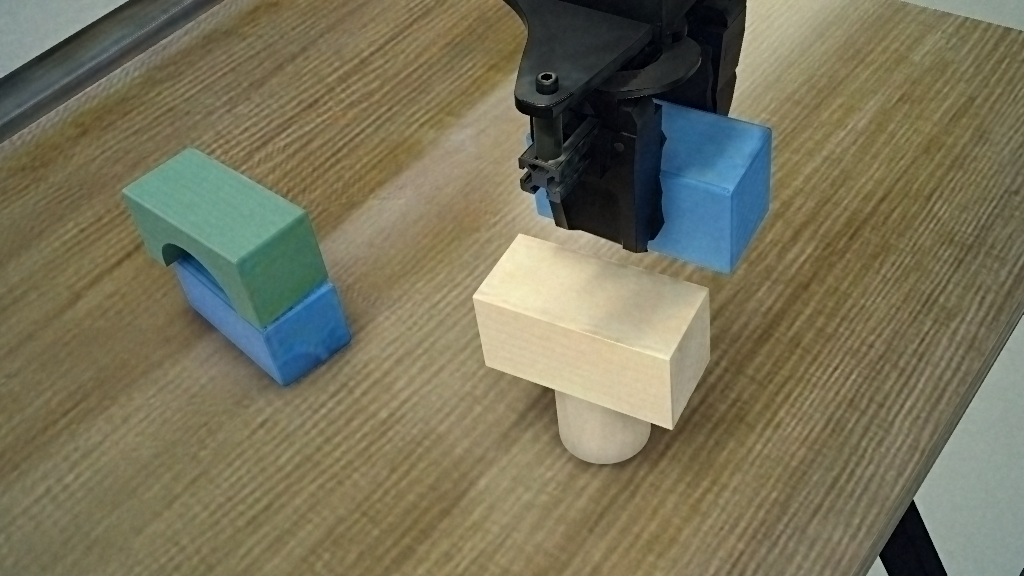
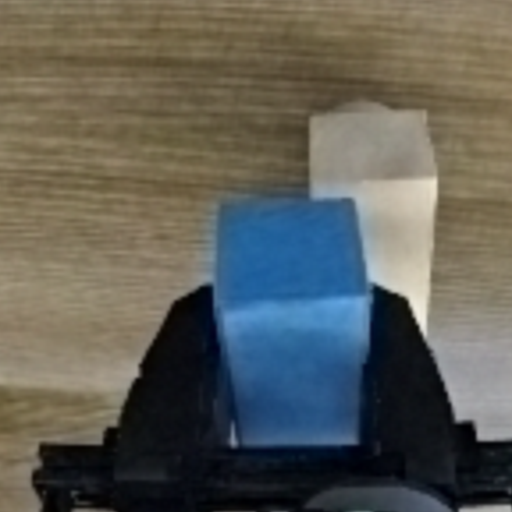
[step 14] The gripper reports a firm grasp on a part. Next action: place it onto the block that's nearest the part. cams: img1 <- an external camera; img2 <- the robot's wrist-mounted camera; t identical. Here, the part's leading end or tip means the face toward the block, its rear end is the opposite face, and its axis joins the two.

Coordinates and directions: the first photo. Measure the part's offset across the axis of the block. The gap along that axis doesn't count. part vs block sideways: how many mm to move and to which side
19 mm, left

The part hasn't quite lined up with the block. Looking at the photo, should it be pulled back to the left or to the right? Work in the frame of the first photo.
It should be pulled back to the left.

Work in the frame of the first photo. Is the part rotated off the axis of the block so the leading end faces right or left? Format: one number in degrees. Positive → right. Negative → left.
1

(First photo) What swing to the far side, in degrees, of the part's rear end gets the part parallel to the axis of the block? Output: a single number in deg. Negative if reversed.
1

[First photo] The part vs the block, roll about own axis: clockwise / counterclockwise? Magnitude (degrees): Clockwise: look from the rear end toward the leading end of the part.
Clockwise, 3 deg

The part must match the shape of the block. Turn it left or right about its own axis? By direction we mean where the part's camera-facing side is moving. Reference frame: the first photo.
Right

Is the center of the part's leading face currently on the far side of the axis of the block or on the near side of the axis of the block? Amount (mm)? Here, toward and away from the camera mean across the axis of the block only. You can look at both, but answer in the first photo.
Far side, 13 mm

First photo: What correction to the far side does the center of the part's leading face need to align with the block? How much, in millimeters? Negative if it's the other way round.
-13
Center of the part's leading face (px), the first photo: [651, 213]
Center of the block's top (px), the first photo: [589, 291]
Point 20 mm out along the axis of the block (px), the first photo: [585, 238]
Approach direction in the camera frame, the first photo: [0.10, 0.72, 0.68]
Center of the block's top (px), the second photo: [373, 274]
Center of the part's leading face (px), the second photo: [290, 295]
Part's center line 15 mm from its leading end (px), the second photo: [290, 344]
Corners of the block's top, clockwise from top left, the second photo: [309, 182], [438, 177], [425, 348], [321, 352]
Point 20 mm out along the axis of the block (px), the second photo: [378, 332]
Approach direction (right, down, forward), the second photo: [-0.03, -0.71, 0.71]
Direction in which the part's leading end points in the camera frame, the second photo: [-0.05, -0.71, 0.70]
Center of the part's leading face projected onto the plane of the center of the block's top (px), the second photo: [292, 248]
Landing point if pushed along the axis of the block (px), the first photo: [652, 256]
